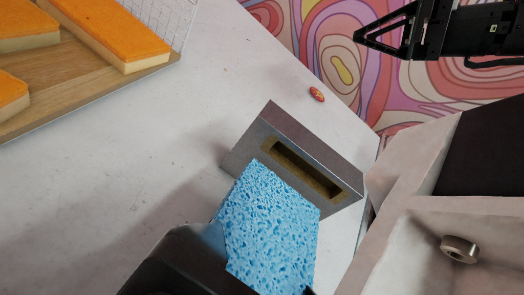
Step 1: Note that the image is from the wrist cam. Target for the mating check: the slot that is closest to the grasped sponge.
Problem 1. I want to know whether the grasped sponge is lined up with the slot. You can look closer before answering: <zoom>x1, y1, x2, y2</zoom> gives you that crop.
<zoom>210, 25, 480, 295</zoom>
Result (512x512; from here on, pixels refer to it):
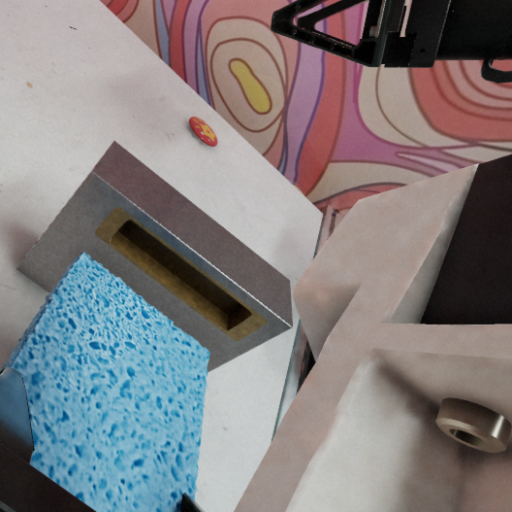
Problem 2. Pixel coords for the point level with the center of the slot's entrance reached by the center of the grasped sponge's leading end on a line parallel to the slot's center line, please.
(148, 277)
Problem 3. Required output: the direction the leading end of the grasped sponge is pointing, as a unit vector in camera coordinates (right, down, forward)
[0.29, -0.48, 0.83]
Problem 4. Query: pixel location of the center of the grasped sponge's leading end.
(138, 309)
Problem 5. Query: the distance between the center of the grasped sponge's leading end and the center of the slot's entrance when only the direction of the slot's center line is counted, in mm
22.9 mm
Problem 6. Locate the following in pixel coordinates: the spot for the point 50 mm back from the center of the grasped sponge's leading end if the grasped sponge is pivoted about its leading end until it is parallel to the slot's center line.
(106, 402)
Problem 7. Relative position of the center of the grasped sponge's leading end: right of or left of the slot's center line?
left
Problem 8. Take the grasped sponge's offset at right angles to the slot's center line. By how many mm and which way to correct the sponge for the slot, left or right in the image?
14.9 mm right
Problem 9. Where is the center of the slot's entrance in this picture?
(180, 277)
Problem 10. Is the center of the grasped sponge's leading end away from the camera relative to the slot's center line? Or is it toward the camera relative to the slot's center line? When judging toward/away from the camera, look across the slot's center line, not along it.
away
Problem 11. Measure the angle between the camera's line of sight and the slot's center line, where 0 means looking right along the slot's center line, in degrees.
41°
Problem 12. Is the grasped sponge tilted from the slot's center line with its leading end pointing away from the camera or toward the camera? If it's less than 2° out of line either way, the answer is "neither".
away
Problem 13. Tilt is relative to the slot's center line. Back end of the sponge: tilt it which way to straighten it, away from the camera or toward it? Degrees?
Away from the camera, 6°
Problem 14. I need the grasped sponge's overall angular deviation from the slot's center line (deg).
6°
